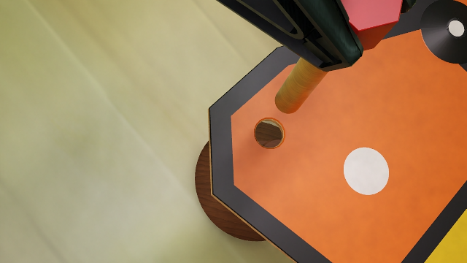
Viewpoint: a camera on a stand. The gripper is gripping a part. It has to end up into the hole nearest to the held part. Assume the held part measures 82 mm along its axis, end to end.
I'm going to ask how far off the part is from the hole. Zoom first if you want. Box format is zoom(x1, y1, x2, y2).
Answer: zoom(220, 50, 330, 160)
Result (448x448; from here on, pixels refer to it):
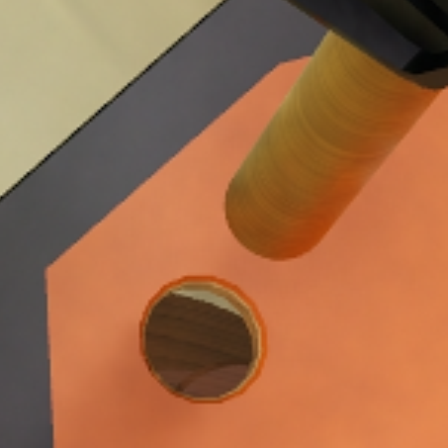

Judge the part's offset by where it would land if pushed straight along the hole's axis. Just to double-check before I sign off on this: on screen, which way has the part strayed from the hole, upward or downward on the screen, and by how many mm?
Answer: Upward, 4.7 mm

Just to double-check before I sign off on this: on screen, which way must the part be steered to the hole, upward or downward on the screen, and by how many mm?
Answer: Downward, 4.7 mm
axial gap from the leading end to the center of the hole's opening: 2.08 cm
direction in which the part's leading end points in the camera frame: [-0.13, 0.23, 0.96]
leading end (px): (273, 213)
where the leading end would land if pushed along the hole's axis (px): (202, 282)
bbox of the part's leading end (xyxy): [220, 161, 325, 265]
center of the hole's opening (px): (203, 338)

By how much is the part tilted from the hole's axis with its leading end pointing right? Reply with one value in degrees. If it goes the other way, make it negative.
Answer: +5

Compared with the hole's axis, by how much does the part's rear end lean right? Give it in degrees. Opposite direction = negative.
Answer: -5
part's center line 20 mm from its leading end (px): (330, 134)

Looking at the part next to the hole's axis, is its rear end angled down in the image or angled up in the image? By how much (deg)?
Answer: 0 degrees
